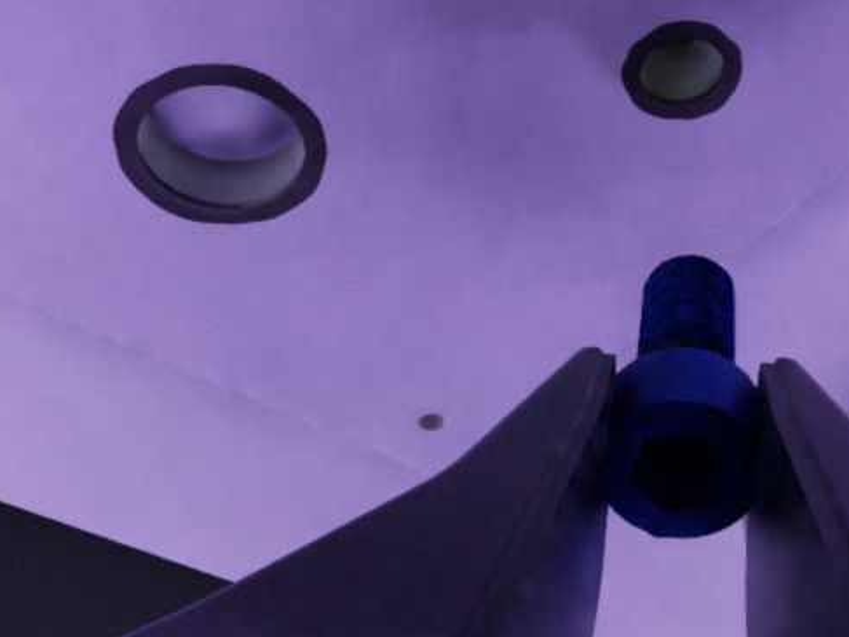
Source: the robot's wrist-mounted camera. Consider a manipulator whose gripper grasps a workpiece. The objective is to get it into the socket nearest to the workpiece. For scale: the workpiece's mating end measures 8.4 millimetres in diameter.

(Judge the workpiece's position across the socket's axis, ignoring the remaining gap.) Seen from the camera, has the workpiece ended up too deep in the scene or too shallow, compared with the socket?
Too shallow

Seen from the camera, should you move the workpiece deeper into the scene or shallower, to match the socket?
Deeper

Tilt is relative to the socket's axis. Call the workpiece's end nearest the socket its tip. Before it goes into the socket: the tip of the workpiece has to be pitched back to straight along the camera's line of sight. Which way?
Toward the lens

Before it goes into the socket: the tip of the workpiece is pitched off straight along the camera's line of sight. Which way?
Away from the lens

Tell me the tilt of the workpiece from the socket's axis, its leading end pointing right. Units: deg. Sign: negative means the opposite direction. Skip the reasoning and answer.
6
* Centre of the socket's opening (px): (682, 72)
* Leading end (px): (689, 292)
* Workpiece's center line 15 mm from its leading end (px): (684, 379)
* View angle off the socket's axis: 39°
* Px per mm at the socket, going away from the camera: 7.5
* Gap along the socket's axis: 31.8 mm
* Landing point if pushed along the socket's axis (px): (648, 73)
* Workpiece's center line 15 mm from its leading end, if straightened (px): (713, 420)
